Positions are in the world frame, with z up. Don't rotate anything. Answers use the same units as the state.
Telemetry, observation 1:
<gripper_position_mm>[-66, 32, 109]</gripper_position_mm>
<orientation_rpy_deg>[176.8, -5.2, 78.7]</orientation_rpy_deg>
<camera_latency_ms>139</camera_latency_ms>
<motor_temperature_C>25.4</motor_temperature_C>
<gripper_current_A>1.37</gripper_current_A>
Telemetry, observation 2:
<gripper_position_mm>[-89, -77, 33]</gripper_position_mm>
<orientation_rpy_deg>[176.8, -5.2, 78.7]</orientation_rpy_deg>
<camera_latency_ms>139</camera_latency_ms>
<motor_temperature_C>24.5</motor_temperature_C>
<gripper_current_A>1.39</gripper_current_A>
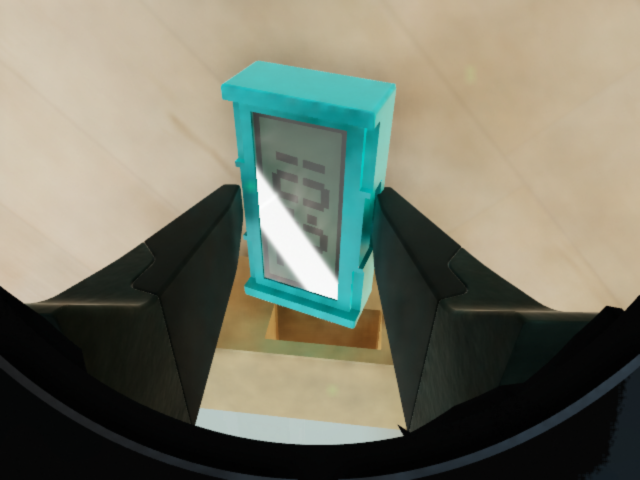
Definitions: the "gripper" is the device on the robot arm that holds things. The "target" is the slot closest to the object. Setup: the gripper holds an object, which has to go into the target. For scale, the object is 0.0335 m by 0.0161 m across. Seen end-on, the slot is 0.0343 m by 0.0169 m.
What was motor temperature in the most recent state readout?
24.5 C

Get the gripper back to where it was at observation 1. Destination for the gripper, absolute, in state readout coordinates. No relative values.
[-66, 32, 109]

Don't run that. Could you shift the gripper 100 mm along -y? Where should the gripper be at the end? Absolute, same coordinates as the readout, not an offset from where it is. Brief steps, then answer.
Now at [-89, -77, 33]
Move by [0, -100, 0]
x: -89 + 0 = -89
y: -77 - 100 = -177
z: 33 + 0 = 33
Final answer: [-89, -177, 33]
